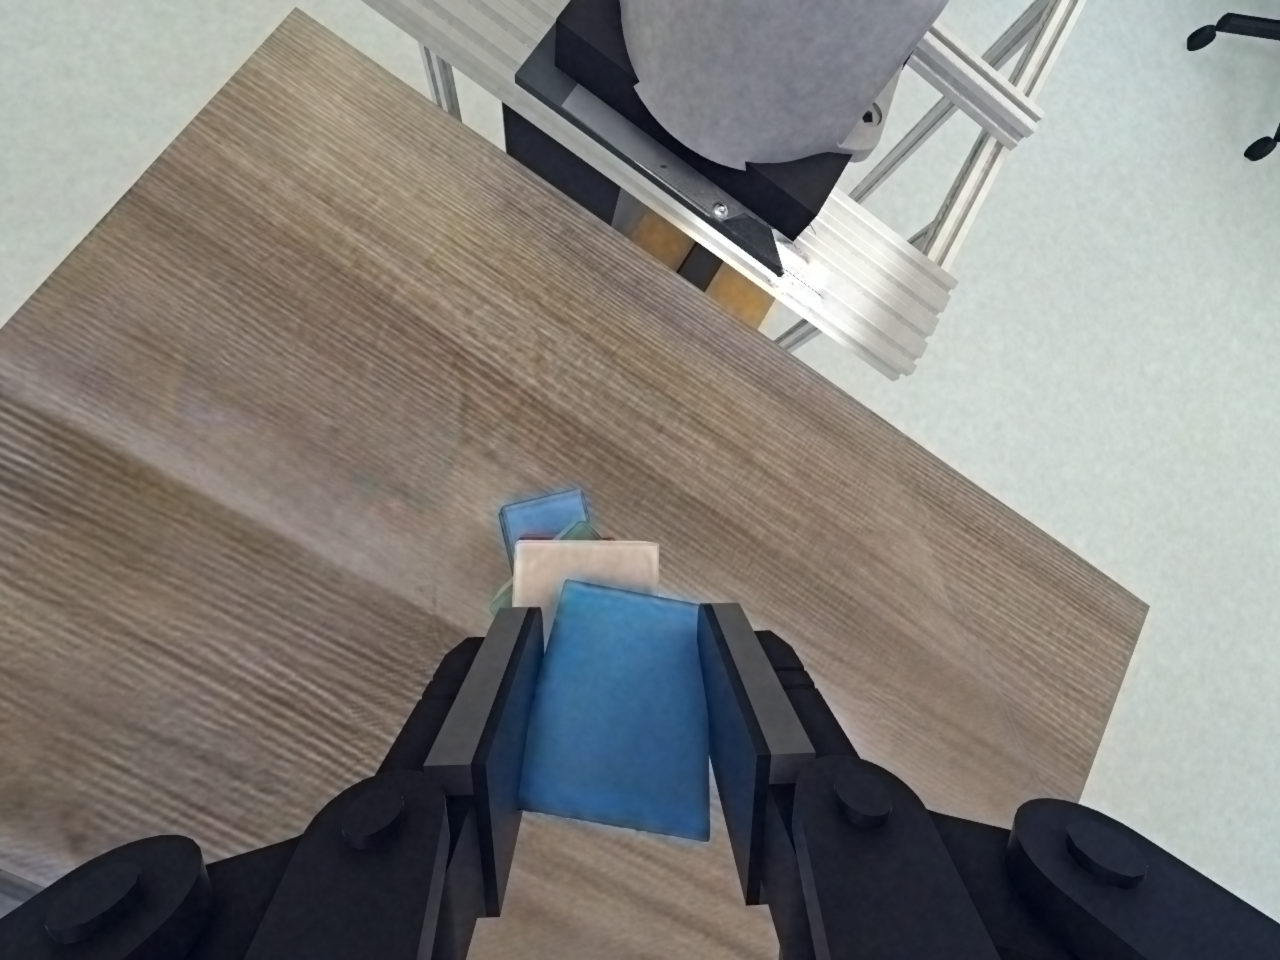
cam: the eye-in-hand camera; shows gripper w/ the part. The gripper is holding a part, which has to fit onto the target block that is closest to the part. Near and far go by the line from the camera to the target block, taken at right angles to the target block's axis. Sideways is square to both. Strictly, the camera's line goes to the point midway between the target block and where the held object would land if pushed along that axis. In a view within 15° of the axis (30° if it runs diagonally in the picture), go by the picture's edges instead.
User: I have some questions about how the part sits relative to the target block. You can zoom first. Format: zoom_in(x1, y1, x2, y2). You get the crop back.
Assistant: zoom_in(460, 450, 830, 820)
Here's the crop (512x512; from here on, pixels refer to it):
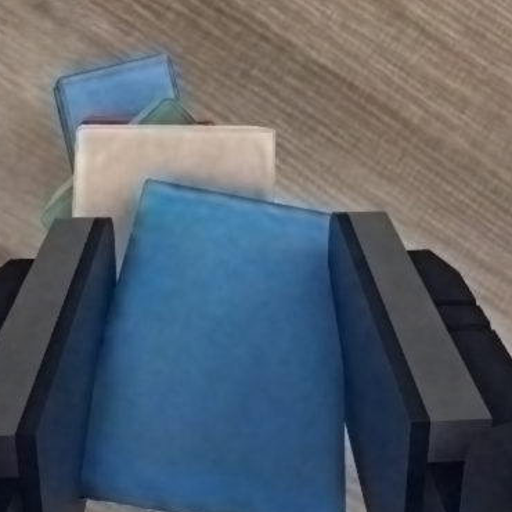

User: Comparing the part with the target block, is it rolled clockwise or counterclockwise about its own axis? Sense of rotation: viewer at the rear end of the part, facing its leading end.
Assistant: clockwise

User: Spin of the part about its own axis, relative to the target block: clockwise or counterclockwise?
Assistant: clockwise

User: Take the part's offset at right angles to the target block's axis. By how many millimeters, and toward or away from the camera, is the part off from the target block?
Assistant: 12 mm away from the camera.

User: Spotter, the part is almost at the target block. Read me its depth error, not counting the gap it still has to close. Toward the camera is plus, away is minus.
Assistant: -12 mm

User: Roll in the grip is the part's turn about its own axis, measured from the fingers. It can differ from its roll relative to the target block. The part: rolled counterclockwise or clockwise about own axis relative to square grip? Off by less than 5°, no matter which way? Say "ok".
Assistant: clockwise
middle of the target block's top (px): [176, 224]
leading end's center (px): [226, 293]
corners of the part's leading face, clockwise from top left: [146, 177], [343, 215], [308, 411], [105, 374]
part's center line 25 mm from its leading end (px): [229, 363]
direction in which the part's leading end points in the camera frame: [-0.05, 0.07, 1.00]

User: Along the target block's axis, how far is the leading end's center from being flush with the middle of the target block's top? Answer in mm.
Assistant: Unclear when looking along the axis: about 0 to 6 mm. A side view would settle it.
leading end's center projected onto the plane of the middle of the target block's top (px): [221, 285]
